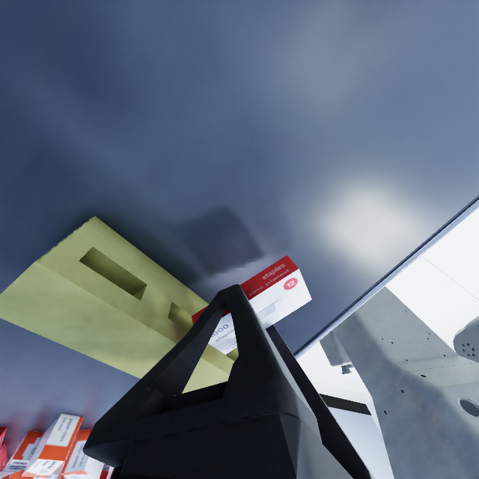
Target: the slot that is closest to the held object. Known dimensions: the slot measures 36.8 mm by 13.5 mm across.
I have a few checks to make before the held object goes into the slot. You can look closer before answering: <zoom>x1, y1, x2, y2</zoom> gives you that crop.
<zoom>120, 240, 310, 430</zoom>
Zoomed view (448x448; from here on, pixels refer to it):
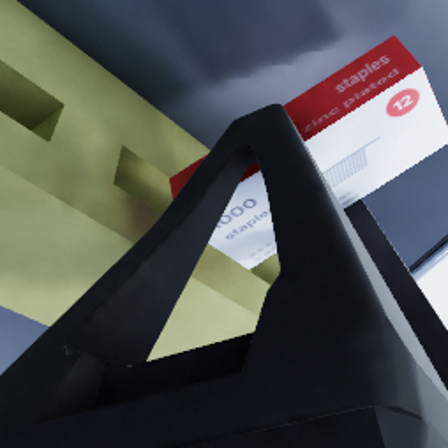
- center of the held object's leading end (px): [210, 226]
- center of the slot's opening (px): [165, 195]
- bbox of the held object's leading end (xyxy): [167, 178, 248, 270]
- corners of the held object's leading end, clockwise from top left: [167, 178], [236, 229], [248, 270], [176, 223]
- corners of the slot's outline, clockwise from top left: [122, 144], [208, 205], [208, 245], [113, 183]
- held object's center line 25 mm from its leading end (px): [290, 175]
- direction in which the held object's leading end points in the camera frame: [-0.84, 0.54, 0.00]
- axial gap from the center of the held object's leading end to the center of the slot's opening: 12.0 mm
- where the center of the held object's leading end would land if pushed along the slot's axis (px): [176, 247]
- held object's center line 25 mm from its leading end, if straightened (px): [285, 180]

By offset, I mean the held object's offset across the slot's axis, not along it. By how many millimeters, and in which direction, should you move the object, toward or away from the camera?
5.8 mm away from the camera

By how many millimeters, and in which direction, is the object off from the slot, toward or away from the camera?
5.8 mm toward the camera

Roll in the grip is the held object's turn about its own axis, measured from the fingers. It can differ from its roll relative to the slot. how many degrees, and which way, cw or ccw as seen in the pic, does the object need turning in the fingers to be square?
15° cw

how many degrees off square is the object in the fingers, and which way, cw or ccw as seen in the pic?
15° ccw

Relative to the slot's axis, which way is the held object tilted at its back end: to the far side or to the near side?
far side

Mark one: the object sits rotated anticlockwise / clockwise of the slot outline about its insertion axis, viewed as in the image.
anticlockwise

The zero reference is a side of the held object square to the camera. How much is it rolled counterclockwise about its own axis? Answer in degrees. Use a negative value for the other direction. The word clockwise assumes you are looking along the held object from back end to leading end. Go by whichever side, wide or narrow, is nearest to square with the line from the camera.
-33
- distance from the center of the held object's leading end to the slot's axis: 14.5 mm
